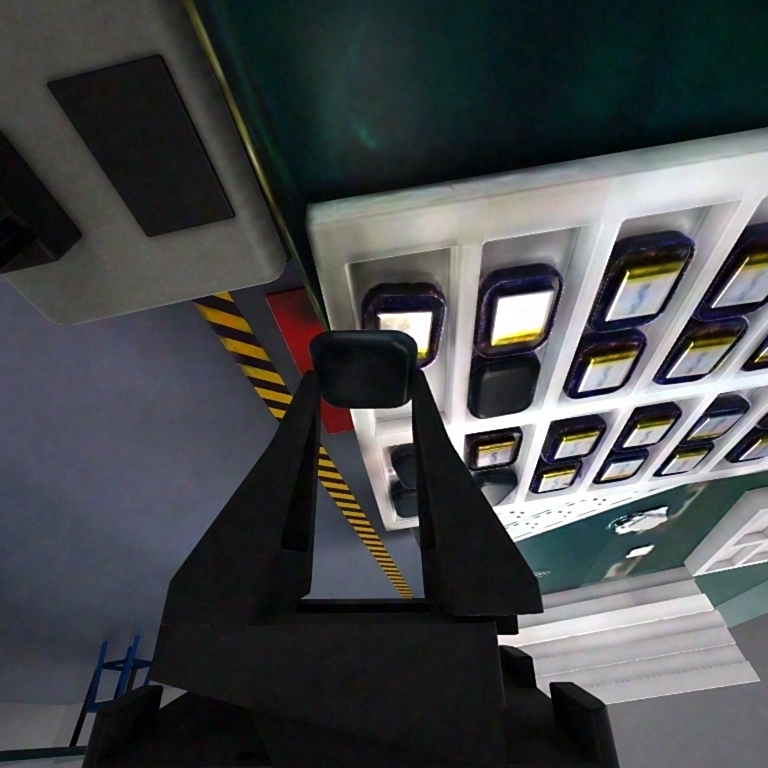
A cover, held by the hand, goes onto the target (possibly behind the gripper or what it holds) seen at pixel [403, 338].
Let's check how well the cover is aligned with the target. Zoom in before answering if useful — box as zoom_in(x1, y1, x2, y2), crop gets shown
zoom_in(230, 260, 490, 520)
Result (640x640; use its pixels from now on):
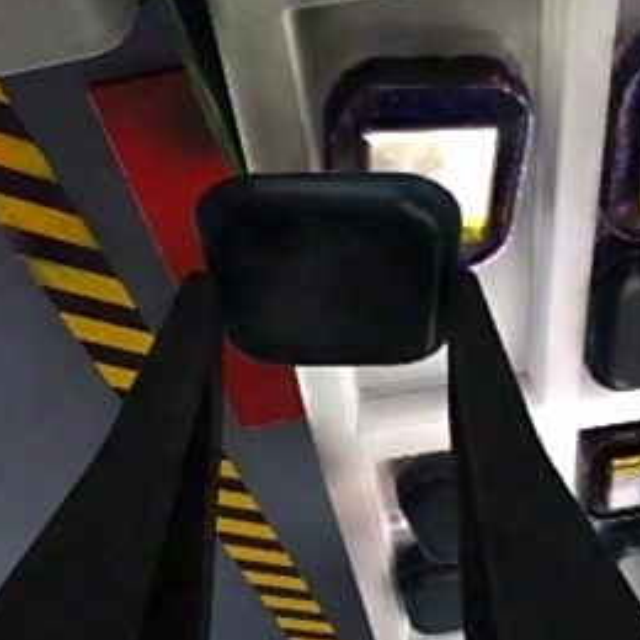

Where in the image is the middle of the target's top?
[426, 192]

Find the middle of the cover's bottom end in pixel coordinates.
[333, 276]

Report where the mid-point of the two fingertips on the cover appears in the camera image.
[332, 286]

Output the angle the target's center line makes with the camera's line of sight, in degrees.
40

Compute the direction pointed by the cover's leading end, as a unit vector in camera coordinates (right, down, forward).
[0.00, -0.81, 0.59]

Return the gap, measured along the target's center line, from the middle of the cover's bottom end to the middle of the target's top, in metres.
0.0329

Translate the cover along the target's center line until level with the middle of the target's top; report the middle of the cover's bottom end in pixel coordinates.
[319, 148]

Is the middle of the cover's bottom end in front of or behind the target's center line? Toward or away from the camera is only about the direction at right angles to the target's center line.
In front

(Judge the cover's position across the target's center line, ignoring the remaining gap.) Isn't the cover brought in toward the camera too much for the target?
Yes

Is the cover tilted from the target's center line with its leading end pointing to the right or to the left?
Right

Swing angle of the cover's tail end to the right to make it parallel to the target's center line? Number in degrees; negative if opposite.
7

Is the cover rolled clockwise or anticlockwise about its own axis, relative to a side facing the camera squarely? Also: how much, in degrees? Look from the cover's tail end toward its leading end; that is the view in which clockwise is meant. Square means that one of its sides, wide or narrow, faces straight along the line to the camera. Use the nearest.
4° anticlockwise

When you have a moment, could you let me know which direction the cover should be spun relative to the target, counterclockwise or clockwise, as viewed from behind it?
Clockwise

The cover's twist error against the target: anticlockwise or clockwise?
The twist error is anticlockwise.

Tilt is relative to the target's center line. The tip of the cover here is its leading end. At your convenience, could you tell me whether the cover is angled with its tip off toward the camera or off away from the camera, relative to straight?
Toward
